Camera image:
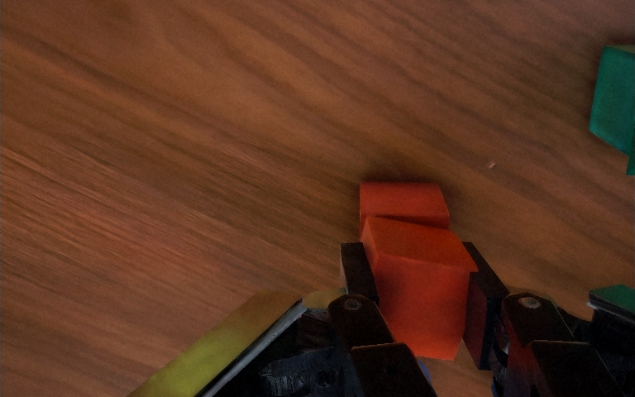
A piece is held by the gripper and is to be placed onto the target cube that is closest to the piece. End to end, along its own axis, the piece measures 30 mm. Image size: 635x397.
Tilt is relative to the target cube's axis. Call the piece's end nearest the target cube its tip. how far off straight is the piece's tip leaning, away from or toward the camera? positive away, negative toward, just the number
+3.3°
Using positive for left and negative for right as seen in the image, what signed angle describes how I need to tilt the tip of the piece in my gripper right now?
-6.5°
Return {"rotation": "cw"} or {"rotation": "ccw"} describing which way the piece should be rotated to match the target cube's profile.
{"rotation": "ccw"}
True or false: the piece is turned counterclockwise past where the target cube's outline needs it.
False
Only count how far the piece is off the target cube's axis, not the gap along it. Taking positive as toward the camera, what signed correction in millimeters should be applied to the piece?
+0.8 mm
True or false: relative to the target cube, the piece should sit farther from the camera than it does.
False
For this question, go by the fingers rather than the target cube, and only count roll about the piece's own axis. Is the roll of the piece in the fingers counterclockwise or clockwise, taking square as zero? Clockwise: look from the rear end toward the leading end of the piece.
Clockwise
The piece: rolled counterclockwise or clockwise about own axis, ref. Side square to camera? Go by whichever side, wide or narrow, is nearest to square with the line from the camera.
Clockwise
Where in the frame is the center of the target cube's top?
(403, 255)
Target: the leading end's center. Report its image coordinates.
(399, 262)
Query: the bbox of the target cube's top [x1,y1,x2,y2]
[359, 214, 450, 295]
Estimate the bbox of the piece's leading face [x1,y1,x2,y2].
[347, 214, 454, 307]
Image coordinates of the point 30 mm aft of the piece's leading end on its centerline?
(418, 308)
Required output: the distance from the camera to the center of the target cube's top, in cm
18.1 cm
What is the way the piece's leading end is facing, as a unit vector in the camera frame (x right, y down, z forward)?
[-0.02, -0.31, 0.95]
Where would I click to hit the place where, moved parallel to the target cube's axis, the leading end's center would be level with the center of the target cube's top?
(399, 258)
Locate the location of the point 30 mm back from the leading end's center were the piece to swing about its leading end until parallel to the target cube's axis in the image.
(406, 315)
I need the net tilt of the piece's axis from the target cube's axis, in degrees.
7.3°
